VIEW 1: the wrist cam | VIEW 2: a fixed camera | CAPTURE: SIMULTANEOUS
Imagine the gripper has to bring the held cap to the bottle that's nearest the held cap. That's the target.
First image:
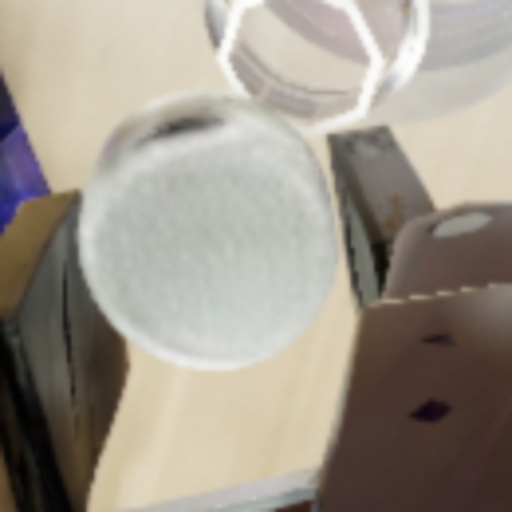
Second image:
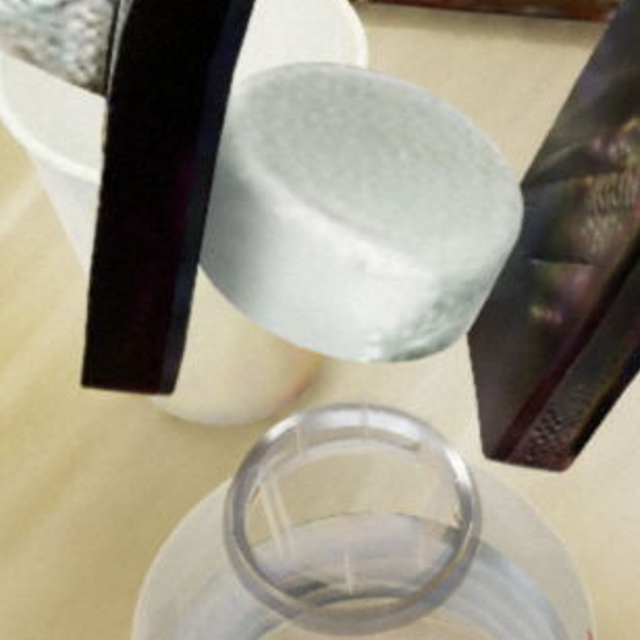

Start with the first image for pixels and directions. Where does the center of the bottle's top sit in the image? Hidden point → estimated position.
[299, 59]

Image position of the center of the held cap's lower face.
[208, 212]

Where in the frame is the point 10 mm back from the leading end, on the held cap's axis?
[205, 242]

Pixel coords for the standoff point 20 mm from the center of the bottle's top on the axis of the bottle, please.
[253, 129]

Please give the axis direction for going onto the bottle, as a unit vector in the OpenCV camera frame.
[0.26, -0.51, 0.82]

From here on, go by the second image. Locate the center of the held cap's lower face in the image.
[337, 253]

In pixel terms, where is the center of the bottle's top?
[356, 471]

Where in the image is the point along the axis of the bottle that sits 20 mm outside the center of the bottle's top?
[349, 357]

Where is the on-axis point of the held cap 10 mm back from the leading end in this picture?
[371, 158]

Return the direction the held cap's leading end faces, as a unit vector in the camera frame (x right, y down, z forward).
[-0.32, 0.66, 0.68]

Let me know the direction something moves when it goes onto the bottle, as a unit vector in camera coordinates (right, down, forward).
[-0.02, 0.56, 0.83]

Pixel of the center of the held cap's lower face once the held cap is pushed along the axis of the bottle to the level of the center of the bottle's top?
[353, 485]

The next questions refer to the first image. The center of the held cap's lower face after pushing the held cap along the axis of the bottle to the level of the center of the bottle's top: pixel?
[299, 73]

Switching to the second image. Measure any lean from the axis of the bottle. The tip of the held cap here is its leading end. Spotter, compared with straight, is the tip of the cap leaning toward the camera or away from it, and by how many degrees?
Toward the camera, 8.4°

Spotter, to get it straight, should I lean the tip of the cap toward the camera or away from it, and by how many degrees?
Away from the camera, 8.4°

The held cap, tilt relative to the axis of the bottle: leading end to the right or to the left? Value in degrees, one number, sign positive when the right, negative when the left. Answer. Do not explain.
-18.4

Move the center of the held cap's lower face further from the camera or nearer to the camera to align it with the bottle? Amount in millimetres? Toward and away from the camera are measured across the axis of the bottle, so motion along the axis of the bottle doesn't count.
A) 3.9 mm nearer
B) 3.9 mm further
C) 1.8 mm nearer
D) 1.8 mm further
D

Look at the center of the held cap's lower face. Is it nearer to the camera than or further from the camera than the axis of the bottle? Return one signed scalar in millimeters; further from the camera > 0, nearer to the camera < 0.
-1.8

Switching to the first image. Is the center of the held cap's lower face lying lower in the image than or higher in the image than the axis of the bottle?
Lower

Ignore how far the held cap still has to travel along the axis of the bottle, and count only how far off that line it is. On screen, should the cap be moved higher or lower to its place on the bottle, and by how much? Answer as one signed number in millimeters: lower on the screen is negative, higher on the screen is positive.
+1.8 mm
